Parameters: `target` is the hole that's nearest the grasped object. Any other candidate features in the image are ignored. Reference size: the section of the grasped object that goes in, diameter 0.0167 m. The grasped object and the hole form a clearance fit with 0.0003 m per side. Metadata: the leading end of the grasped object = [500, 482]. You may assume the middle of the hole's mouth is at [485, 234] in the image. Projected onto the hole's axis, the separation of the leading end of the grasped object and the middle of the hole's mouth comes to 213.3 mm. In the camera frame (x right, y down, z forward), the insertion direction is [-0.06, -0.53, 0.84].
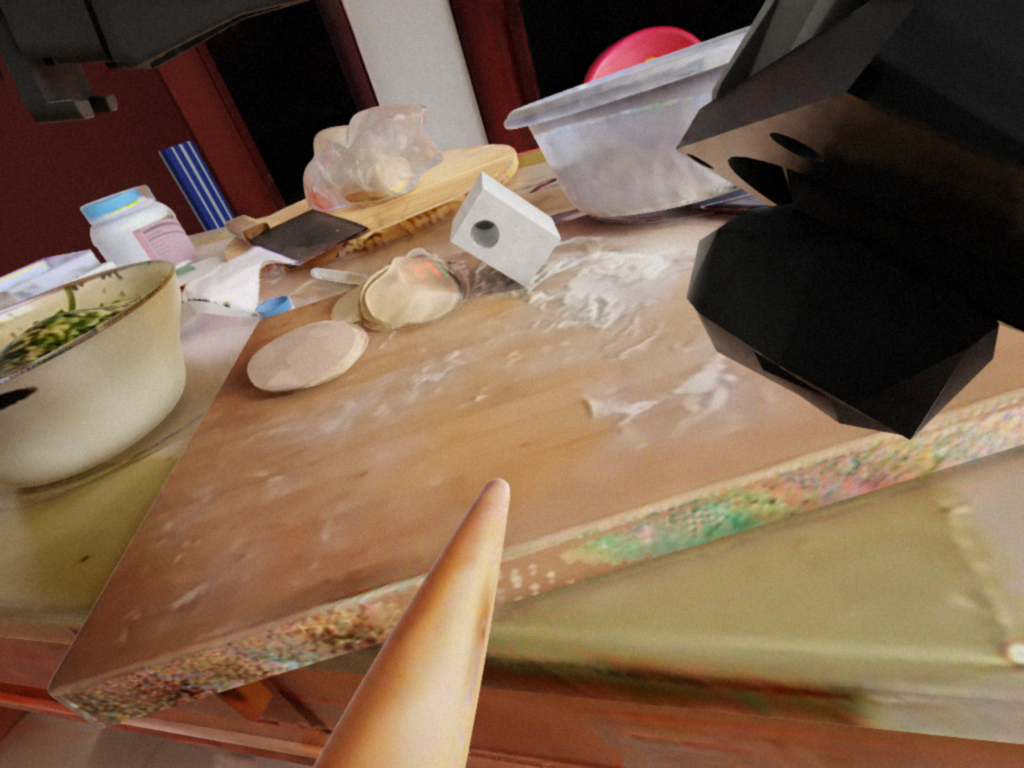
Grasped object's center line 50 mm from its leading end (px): [430, 667]
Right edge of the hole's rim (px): [499, 234]
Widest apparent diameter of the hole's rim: 29 px
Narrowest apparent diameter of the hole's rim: 29 px
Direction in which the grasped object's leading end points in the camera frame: [0.24, -0.52, 0.82]
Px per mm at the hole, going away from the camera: 1.7
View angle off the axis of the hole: 16.8 degrees
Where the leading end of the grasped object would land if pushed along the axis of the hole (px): [485, 235]
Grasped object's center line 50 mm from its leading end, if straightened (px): [511, 674]

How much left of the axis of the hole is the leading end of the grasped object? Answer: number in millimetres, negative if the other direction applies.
-0.1

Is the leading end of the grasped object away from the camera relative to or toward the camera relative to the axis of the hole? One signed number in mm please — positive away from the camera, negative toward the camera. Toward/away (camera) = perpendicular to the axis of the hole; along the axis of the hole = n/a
0.3
